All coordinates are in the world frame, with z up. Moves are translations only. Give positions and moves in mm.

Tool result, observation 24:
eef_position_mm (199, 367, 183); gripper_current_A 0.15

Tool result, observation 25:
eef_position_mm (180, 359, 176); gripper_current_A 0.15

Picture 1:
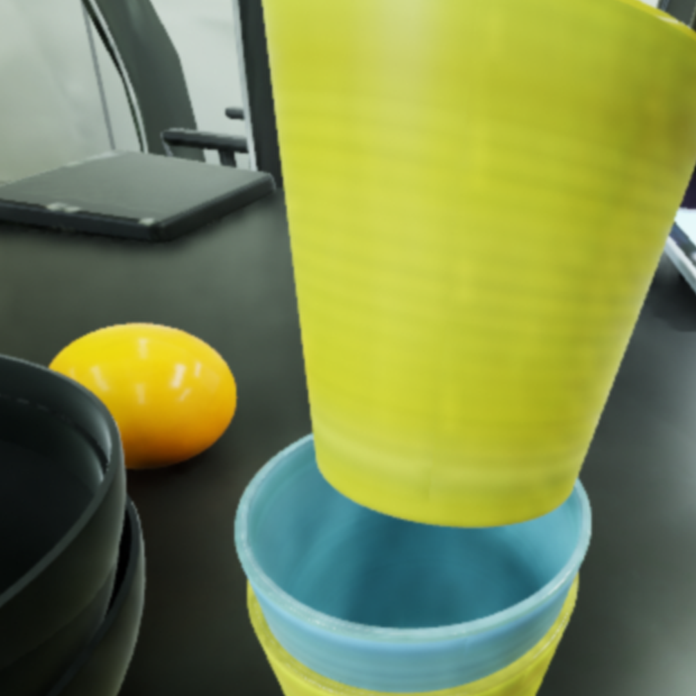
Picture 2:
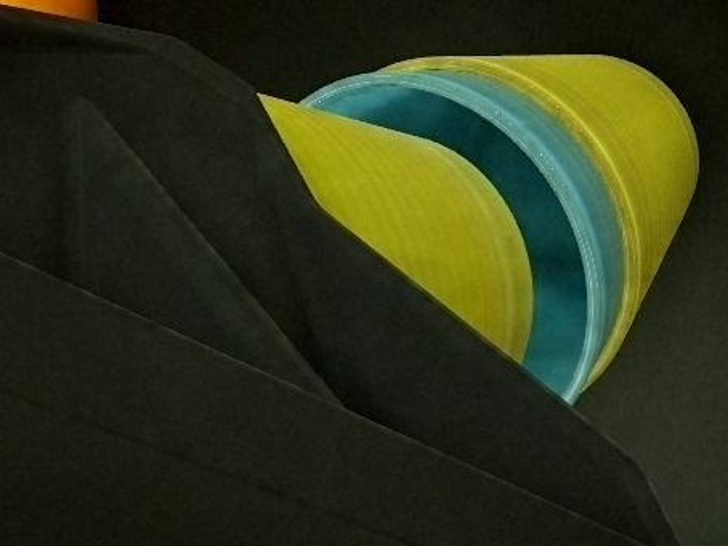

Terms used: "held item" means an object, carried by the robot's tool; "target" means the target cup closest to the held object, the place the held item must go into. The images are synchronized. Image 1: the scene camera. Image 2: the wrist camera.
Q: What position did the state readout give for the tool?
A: (180, 359, 176)

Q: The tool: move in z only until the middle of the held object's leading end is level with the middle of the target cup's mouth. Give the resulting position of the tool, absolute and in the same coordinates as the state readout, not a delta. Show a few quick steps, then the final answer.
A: Now at (180, 359, 176)
Move by (0, 0, -10)
x: 180 + 0 = 180
y: 359 + 0 = 359
z: 176 - 10 = 166
Answer: (180, 359, 166)

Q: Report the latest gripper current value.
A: 0.15 A
